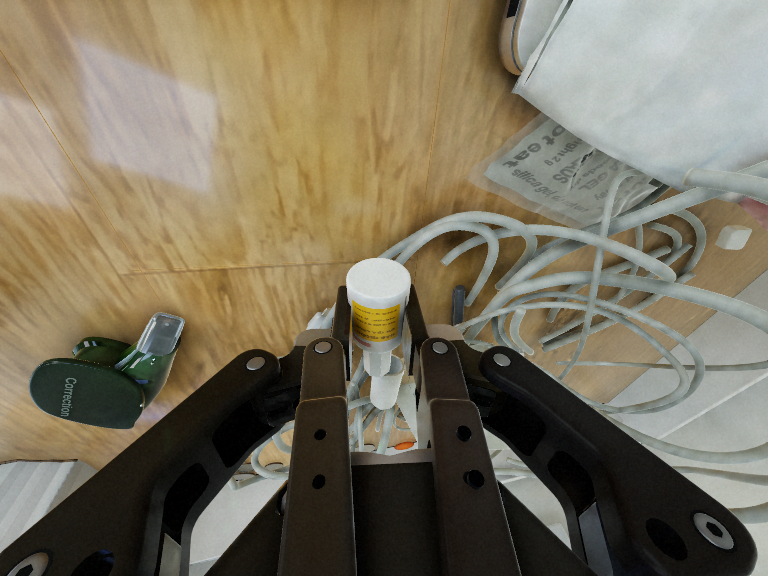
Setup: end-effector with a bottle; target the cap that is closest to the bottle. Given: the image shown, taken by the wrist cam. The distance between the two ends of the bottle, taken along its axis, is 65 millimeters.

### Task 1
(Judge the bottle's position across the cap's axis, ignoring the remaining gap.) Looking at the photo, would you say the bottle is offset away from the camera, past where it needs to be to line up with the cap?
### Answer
No
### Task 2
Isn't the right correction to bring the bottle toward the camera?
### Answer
No
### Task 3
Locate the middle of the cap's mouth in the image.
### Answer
(388, 364)
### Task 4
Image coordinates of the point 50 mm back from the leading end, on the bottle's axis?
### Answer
(378, 302)
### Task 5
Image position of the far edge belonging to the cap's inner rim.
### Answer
(389, 355)
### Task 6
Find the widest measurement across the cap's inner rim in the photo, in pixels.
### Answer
27 px
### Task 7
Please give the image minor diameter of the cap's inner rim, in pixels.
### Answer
19 px
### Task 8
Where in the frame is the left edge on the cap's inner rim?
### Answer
(375, 362)
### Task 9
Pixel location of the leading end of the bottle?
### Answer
(377, 365)
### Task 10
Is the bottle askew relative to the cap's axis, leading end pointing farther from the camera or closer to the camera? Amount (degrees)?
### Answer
Farther, 16°
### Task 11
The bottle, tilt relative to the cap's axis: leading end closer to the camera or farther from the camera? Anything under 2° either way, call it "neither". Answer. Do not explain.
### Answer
Farther
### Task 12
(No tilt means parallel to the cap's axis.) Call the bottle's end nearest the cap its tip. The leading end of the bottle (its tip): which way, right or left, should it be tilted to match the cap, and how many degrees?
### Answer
Left, 3°
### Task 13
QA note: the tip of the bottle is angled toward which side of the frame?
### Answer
Right
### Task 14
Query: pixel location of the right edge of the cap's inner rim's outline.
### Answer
(402, 366)
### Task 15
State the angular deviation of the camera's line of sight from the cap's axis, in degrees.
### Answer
47°
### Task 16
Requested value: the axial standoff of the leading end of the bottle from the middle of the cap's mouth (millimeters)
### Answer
8 mm
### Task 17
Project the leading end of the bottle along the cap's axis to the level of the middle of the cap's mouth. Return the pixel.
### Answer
(375, 375)
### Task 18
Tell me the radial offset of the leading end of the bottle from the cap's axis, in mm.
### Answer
12 mm
